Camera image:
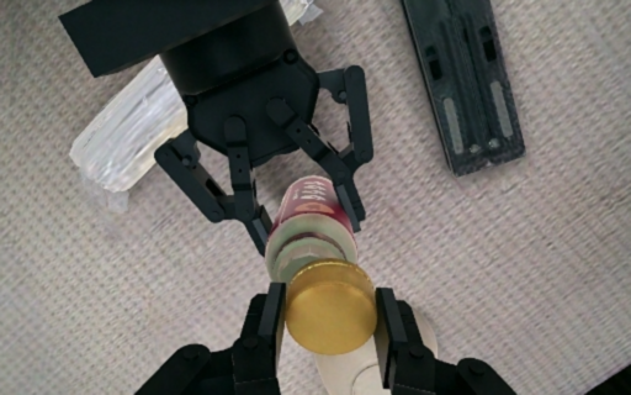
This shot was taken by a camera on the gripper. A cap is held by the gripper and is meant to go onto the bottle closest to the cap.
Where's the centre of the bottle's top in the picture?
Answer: x=310, y=286

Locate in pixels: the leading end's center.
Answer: x=330, y=294

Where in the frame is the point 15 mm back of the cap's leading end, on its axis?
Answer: x=331, y=317

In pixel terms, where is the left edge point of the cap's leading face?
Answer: x=287, y=294

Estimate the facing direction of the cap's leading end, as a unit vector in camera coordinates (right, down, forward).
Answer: [0.03, -0.42, 0.91]

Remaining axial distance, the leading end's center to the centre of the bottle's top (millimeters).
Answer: 8 mm

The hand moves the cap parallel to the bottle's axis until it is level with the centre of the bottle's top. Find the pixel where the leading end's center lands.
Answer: x=330, y=286

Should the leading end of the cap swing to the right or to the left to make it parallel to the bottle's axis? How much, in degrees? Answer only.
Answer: left, 1°

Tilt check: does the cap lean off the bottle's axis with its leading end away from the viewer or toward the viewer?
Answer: toward

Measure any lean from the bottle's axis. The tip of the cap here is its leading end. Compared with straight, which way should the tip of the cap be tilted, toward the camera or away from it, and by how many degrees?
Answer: Away from the camera, 12°
